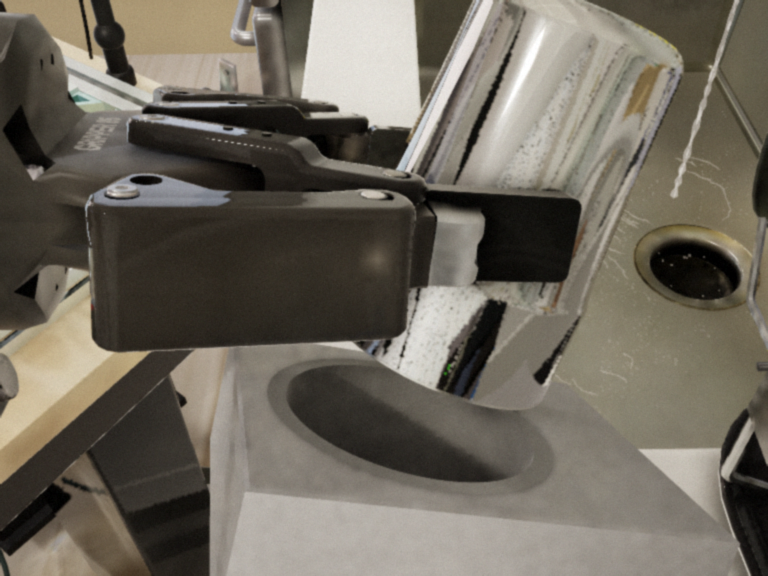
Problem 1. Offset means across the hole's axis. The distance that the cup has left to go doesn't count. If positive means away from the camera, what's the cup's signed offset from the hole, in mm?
+11.6 mm
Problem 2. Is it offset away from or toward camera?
Away
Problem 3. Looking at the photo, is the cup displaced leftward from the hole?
No
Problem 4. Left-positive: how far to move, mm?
1.7 mm
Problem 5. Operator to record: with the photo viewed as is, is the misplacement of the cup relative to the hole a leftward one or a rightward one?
Rightward
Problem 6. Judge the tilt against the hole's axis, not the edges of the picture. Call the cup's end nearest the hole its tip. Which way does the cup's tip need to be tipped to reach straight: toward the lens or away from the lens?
Toward the lens, by 3°.
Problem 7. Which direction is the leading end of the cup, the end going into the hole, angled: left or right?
left
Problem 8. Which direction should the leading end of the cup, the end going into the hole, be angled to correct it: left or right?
right
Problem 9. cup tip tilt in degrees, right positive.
-9
